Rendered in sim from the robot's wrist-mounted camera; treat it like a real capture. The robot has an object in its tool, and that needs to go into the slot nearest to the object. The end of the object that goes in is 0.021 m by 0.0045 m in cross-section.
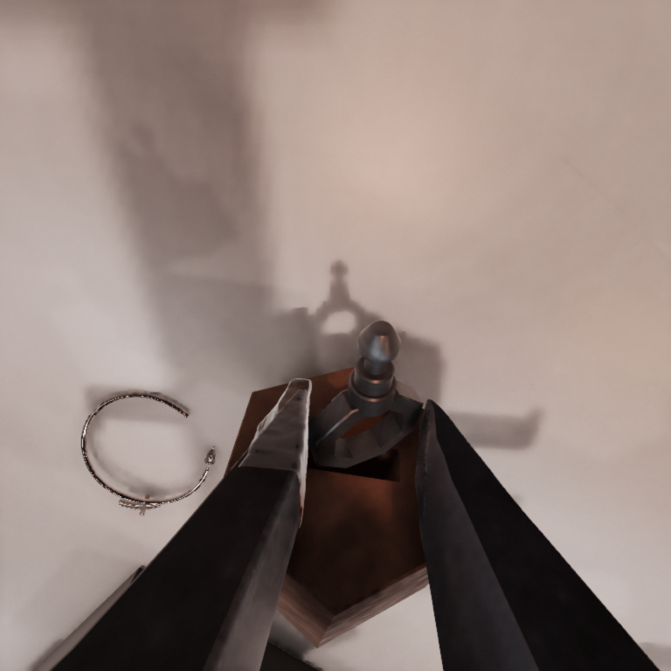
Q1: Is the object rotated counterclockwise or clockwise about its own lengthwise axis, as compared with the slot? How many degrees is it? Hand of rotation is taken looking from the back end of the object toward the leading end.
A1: 28° counterclockwise
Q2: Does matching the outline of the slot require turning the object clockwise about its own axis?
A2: Yes
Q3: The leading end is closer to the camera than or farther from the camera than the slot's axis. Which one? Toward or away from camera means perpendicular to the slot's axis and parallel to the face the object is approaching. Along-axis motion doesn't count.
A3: Closer
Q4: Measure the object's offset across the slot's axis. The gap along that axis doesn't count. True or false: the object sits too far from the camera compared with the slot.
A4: False
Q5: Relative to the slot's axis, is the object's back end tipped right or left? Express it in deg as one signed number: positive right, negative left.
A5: -4
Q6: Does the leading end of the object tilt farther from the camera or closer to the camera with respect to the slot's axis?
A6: Farther
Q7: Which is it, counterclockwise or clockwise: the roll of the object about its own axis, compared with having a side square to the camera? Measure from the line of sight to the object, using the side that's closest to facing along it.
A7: Counterclockwise
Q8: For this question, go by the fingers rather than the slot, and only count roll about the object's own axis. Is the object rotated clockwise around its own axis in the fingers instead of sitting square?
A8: No
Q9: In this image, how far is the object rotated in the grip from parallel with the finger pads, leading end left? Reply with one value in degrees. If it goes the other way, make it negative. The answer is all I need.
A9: 0
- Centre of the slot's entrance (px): (346, 457)
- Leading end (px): (360, 451)
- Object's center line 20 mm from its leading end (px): (370, 396)
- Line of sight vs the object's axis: 27°
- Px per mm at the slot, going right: 4.5
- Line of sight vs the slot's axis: 32°
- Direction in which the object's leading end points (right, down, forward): [-0.03, 0.69, 0.72]
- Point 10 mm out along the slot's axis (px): (353, 432)
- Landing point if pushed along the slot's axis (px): (354, 470)
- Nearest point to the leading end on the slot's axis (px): (351, 438)
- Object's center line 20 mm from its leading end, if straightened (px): (381, 388)
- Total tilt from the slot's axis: 8°
